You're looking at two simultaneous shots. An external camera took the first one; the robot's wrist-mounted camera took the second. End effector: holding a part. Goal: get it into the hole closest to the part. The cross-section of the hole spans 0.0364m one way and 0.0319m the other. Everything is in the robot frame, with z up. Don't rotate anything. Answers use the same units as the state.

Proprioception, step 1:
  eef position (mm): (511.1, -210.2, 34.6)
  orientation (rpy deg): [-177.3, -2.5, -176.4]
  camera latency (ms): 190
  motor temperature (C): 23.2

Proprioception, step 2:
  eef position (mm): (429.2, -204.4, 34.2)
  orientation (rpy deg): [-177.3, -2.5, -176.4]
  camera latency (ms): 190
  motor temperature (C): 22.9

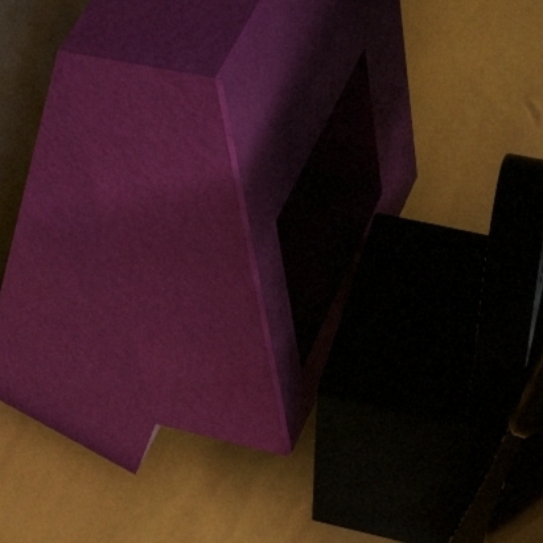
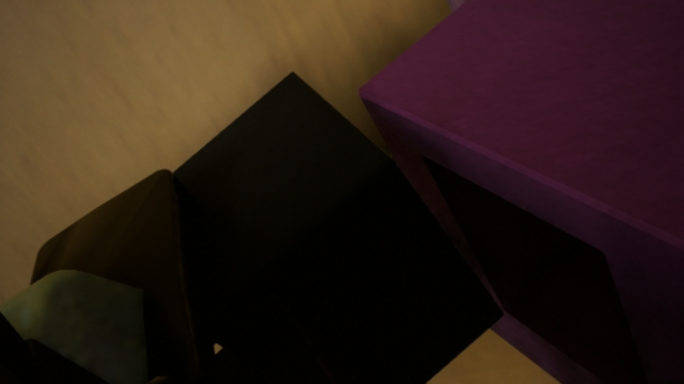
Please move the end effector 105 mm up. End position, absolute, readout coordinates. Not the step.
(429.2, -204.4, 139.2)
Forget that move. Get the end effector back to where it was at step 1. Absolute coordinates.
(511.1, -210.2, 34.6)
